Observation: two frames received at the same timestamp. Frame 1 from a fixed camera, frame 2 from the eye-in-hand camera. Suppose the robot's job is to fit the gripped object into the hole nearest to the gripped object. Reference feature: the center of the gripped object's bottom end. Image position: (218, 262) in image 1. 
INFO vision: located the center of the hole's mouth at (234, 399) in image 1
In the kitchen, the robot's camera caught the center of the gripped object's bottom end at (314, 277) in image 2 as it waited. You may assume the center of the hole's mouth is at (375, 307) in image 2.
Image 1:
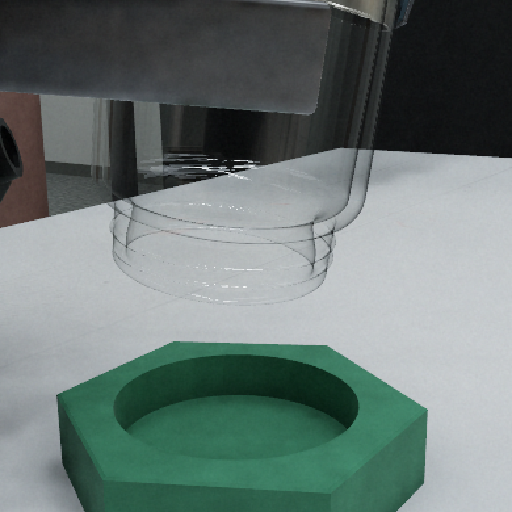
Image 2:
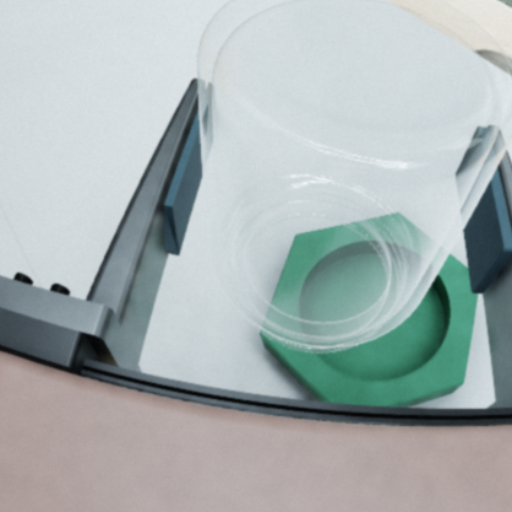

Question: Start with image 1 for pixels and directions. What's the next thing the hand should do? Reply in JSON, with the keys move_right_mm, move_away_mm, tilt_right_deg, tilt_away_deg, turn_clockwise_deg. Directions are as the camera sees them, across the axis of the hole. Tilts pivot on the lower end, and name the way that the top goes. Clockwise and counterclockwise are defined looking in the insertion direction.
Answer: {"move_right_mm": 3.7, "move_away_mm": -24.7, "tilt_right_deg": -7, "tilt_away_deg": 6, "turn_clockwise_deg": 0}
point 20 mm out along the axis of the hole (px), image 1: (233, 329)
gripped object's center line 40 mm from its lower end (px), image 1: (234, 124)
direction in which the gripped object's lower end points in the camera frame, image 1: [-0.09, 0.93, 0.36]
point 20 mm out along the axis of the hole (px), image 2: (379, 289)
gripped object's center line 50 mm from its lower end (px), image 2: (334, 192)
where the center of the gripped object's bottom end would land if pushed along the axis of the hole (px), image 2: (315, 307)
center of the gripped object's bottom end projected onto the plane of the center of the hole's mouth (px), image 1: (221, 364)
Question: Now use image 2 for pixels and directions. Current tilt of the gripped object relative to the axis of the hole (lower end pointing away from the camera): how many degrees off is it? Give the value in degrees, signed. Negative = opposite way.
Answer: -7
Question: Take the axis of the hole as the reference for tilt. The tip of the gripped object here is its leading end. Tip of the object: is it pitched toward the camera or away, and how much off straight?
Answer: Toward, 7°
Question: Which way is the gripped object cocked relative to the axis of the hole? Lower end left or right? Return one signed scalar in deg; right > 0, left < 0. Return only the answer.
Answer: -6
